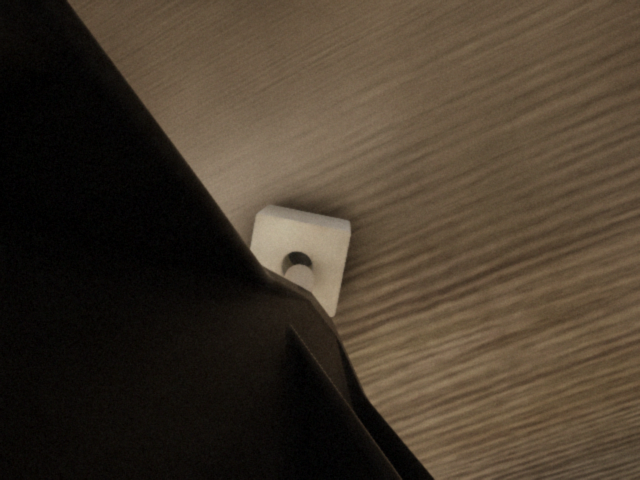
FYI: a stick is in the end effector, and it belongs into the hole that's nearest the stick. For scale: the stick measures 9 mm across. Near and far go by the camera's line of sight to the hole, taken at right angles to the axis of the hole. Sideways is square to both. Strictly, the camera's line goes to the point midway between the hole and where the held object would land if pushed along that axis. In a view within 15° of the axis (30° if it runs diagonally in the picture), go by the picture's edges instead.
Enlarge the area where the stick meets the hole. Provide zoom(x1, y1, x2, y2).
zoom(260, 210, 360, 310)
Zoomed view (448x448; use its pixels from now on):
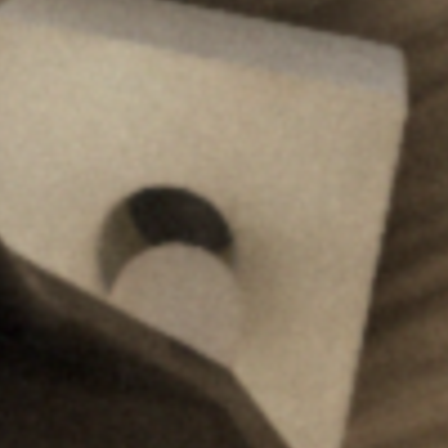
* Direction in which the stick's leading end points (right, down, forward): [0.05, -0.26, 0.97]
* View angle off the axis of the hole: 20°

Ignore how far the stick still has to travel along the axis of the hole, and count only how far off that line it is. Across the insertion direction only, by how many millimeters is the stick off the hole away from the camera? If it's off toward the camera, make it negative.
+2 mm

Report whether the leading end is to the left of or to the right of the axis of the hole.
Right

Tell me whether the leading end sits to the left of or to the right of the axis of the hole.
Right
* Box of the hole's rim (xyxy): [96, 188, 234, 320]

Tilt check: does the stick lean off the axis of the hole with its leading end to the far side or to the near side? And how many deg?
0°

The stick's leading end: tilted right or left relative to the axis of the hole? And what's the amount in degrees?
1° left
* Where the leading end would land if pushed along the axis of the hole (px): [182, 293]
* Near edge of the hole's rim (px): [189, 193]
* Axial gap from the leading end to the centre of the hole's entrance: 2 mm
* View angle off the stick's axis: 22°
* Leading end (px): [178, 304]
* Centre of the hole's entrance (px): [165, 255]
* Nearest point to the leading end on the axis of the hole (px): [160, 265]
